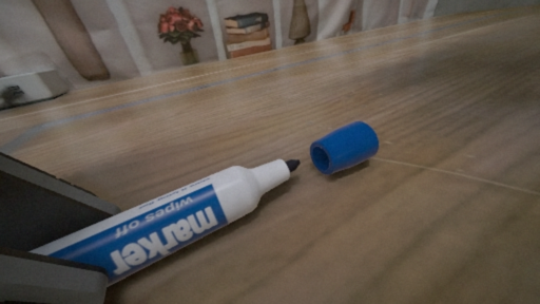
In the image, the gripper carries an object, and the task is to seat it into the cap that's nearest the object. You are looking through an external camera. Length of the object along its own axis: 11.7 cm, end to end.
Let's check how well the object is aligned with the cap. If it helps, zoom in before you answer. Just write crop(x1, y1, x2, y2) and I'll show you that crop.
crop(210, 80, 360, 230)
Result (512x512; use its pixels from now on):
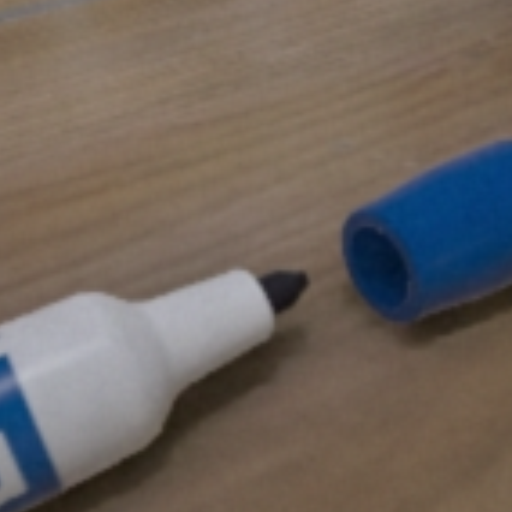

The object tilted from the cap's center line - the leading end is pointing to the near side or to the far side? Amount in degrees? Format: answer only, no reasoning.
0.4° to the far side

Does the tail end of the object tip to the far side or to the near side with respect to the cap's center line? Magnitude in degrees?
0.4° to the near side

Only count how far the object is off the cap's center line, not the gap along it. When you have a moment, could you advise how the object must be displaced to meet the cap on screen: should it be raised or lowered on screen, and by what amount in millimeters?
Lowered, 2.2 mm

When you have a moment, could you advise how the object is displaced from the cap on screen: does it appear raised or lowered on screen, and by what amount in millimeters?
Raised, 2.2 mm

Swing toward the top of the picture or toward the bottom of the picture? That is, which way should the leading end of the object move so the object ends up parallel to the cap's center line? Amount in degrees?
1.3° down

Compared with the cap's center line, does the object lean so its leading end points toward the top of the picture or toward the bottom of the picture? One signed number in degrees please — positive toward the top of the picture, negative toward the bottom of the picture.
1.3
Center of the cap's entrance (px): (377, 267)
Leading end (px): (312, 276)
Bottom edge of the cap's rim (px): (396, 307)
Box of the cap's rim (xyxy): [351, 227, 407, 307]
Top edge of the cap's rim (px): (358, 228)
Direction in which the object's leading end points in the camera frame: [0.87, -0.37, 0.32]
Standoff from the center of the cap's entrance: 0.75 cm
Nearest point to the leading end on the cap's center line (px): (327, 290)
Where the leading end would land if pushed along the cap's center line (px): (362, 255)
